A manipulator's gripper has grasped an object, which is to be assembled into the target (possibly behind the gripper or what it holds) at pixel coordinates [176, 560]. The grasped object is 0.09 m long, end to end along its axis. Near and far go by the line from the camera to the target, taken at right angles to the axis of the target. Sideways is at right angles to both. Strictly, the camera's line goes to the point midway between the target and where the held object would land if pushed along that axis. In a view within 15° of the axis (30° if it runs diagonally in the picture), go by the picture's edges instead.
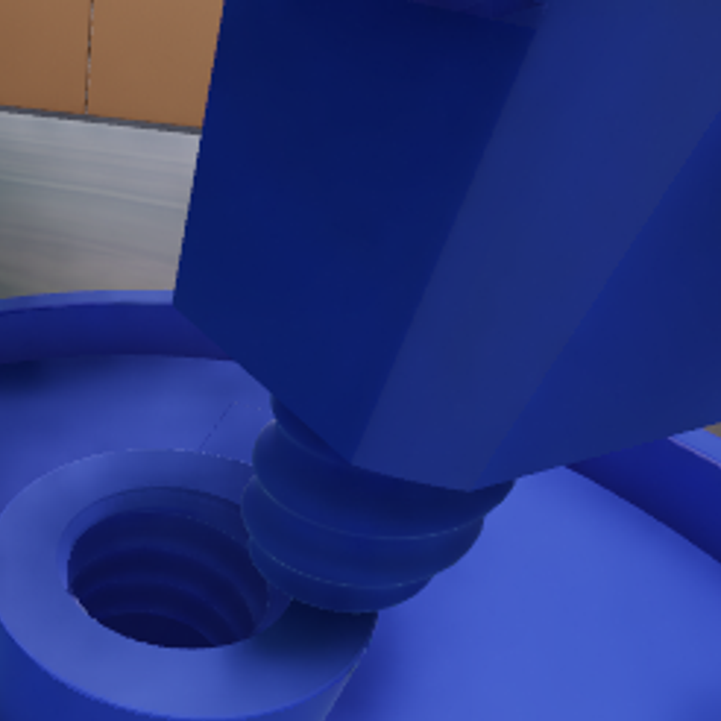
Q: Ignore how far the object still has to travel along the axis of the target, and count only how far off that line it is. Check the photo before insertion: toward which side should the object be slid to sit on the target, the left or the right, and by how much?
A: The left, 15.4 mm
